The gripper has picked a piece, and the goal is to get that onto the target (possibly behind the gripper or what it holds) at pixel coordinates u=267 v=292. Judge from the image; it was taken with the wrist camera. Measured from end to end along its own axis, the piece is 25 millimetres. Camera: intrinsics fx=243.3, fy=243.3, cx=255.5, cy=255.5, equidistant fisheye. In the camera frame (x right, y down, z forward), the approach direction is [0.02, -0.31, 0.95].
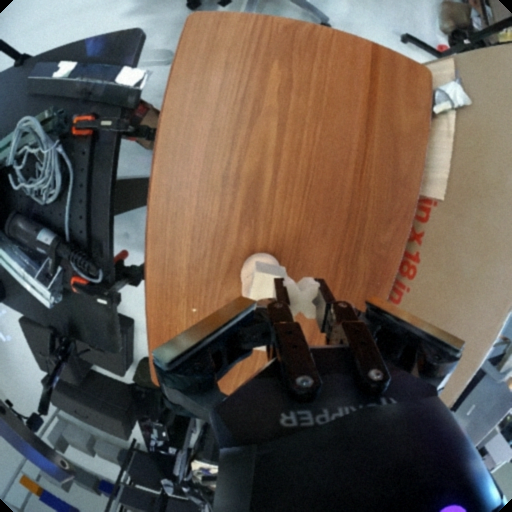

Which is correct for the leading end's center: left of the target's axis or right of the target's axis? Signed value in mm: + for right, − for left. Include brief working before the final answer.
Leading end at [295, 292], target at [267, 292]
Gap along the axis ≈ 31.2 mm
Pushed straight on, it lands at [290, 276]
Its miss has a component of 25.6 px right
Scale that way ≈ 1.15 px/mm
Offset = 25.6 / 1.15 = 22.3 mm
Answer: 22.3

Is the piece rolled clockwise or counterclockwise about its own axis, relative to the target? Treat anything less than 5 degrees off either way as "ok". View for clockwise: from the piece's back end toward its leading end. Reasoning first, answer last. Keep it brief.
Across its leading end, its midline runs from [279, 292] to [311, 292]
Matched to the target, that would run from [279, 289] to [310, 295]
So it's rolled about 11° counterclockwise
Answer: Counterclockwise

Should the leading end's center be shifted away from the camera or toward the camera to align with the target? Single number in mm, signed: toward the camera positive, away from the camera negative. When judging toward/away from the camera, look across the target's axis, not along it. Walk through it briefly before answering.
Leading end at [295, 292], target at [267, 292]
Gap along the axis ≈ 31.2 mm
Pushed straight on, it lands at [290, 276]
Its miss has a component of 12.1 px toward the camera
Scale that way ≈ 1.04 px/mm
Offset = 12.1 / 1.04 = 11.6 mm
Answer: -11.6

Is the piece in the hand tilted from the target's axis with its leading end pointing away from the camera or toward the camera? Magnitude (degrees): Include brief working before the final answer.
Leading end at [295, 292]
20 mm back along its center line: [299, 299]
If it were straight, that would be at [299, 305]
The difference has a component of 5.6 px toward the camera
At about 1.29 px/mm, that's 5.6 / 1.29 = 4.3 mm
Its back end leans asin(4.3 / 20) = 12° that way, so its leading end points away from the camera
Answer: Away, 12 degrees

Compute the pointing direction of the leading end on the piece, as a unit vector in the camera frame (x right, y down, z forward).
[0.01, -0.09, 1.00]

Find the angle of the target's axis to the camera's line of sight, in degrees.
27 degrees

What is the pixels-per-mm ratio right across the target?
1.1

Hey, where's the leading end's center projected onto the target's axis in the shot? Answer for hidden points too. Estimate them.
[268, 310]
